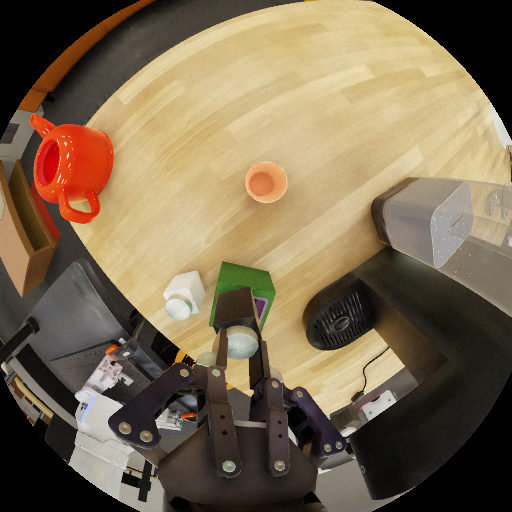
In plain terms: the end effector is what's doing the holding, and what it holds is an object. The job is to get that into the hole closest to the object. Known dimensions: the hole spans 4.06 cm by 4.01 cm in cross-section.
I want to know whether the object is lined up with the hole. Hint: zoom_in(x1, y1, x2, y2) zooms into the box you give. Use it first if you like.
zoom_in(140, 230, 290, 380)
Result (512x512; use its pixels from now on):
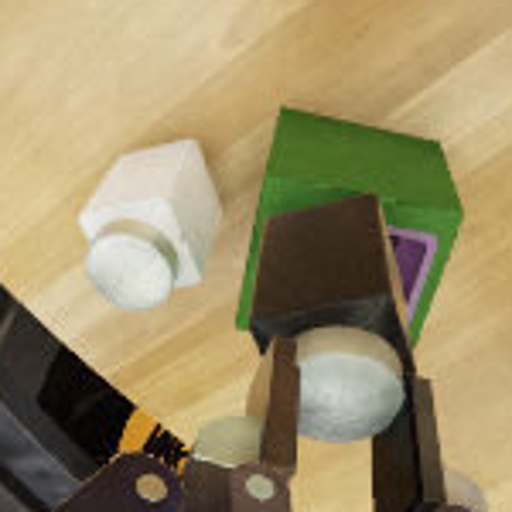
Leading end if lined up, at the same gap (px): (353, 289)

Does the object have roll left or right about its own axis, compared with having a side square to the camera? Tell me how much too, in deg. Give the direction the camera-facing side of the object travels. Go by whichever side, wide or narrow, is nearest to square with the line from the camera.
Left, 14 degrees
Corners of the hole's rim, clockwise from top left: (304, 217), (429, 241), (396, 335), (281, 315)

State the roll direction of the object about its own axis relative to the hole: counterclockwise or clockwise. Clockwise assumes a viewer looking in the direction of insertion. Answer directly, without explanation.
Counterclockwise

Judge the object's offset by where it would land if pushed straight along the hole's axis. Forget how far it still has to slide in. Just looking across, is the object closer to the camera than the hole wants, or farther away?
closer

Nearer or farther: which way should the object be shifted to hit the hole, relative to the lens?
Farther
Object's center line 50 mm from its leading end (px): (336, 359)
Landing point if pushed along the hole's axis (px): (334, 241)
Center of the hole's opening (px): (353, 280)
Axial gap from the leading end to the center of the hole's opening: 5 mm
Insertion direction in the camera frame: [-0.08, -0.32, 0.94]
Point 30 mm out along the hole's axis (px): (355, 339)
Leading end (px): (333, 250)

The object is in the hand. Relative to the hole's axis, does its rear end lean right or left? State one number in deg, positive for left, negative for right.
-1
